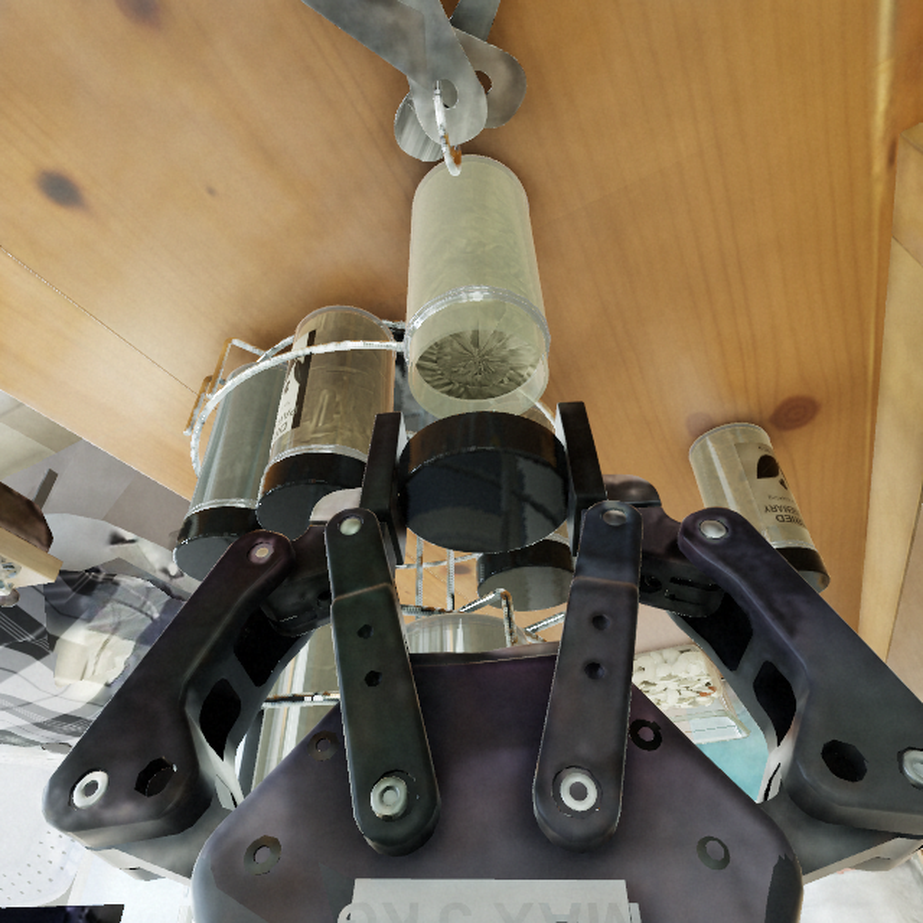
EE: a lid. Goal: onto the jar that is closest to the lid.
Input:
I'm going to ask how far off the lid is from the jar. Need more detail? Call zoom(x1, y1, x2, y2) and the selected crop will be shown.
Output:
zoom(330, 280, 600, 550)
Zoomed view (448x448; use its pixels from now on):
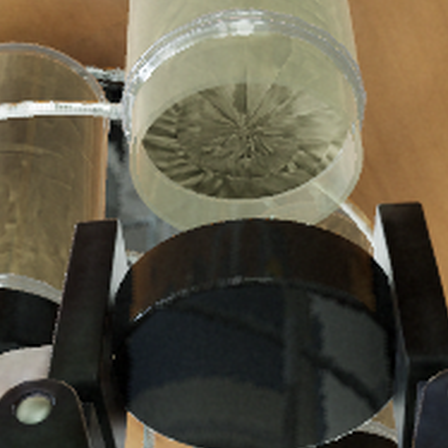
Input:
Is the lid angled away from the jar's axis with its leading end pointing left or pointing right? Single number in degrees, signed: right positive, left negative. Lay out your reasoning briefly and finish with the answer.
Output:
Leading end at [254, 316]
10 mm back along its center line: [255, 366]
If it were straight, that would be at [256, 369]
The difference has a component of 1.2 px left
At about 6.49 px/mm, that's 1.2 / 6.49 = 0.2 mm
Its rear end leans asin(0.2 / 10) = 1° that way, so its leading end points right
So: 1
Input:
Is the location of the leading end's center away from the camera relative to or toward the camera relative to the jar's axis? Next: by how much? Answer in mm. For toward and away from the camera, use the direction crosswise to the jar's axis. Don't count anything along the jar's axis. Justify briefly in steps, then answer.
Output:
Leading end at [254, 316], jar at [246, 167]
Gap along the axis ≈ 27.6 mm
Pushed straight on, it lands at [247, 190]
Its miss has a component of 23.2 px away from the camera
Scale that way ≈ 3.98 px/mm
Offset = 23.2 / 3.98 = 5.8 mm
So: 5.8 mm away
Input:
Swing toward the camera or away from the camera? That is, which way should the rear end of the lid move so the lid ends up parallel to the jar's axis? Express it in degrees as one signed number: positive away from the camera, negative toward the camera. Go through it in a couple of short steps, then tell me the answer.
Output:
Leading end at [254, 316]
10 mm back along its center line: [255, 366]
If it were straight, that would be at [256, 369]
The difference has a component of 2.3 px toward the camera
At about 3.51 px/mm, that's 2.3 / 3.51 = 0.7 mm
Its rear end leans asin(0.7 / 10) = 4° that way, so its leading end points away from the camera
So: 4
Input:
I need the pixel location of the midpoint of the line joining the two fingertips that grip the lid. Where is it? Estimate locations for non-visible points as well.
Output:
[253, 256]
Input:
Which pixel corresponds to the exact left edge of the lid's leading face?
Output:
[114, 322]
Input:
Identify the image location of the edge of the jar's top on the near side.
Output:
[241, 75]
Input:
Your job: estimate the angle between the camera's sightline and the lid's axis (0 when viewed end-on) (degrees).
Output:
51
